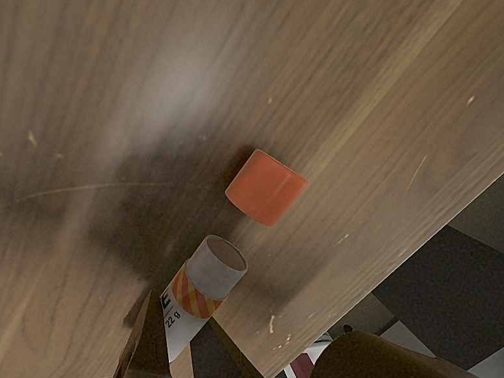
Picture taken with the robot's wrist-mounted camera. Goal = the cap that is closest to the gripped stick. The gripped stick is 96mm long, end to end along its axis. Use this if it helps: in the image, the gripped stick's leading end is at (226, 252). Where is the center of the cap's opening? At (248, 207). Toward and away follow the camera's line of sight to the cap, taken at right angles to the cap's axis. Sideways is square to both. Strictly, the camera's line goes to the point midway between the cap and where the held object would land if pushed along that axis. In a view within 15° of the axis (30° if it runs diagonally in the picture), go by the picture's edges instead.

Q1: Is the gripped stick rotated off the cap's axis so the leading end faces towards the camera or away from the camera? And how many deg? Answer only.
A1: 0°

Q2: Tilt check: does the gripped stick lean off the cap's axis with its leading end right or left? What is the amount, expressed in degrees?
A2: left, 1°

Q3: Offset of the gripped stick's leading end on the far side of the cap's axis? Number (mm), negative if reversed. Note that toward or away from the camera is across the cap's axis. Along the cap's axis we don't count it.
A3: -5.2

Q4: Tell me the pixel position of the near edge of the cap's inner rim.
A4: (244, 212)

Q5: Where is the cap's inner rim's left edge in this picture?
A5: (227, 191)

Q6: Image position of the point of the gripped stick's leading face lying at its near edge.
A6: (219, 261)

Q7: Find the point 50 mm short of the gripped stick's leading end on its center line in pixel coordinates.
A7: (175, 317)

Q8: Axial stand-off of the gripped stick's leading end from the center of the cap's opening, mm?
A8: 23.1 mm

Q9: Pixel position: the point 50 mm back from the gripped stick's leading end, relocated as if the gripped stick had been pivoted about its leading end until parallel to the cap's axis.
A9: (174, 317)

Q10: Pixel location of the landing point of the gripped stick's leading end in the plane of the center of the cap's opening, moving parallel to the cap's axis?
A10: (255, 215)
